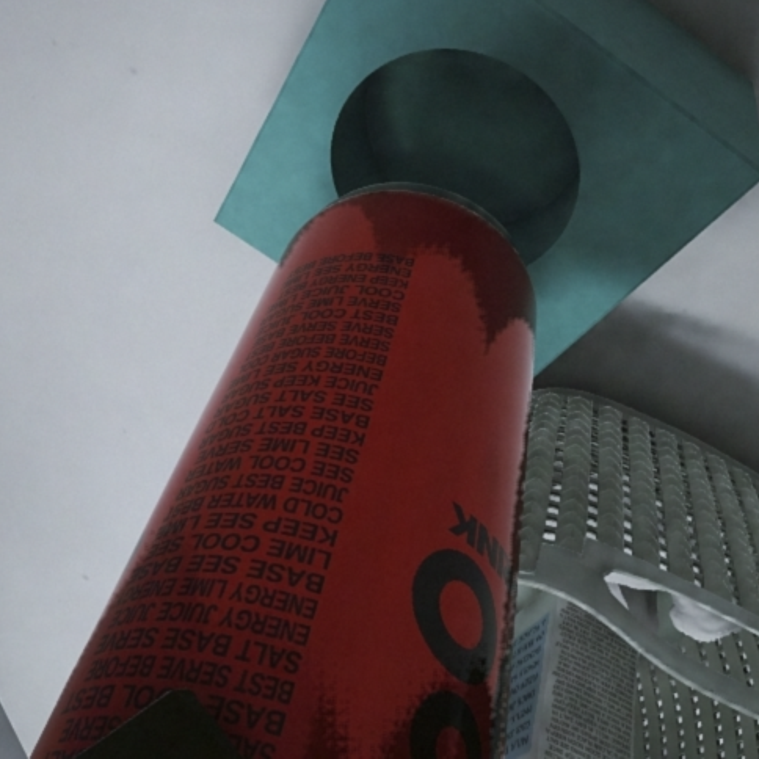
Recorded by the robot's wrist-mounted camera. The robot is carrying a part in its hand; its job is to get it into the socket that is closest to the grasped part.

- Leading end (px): [410, 284]
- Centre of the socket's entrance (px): [450, 177]
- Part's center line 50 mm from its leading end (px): [365, 448]
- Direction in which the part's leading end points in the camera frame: [0.19, -0.66, 0.73]
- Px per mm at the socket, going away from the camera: 3.9
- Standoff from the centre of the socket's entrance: 20 mm
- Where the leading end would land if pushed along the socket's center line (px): [431, 237]
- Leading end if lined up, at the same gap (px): [429, 222]

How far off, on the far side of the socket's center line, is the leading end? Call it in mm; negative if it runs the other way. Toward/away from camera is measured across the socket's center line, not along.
17

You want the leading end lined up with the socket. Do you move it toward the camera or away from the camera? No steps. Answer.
Toward

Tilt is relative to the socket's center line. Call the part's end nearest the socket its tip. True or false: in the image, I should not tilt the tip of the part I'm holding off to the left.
True

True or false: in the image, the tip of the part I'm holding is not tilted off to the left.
False
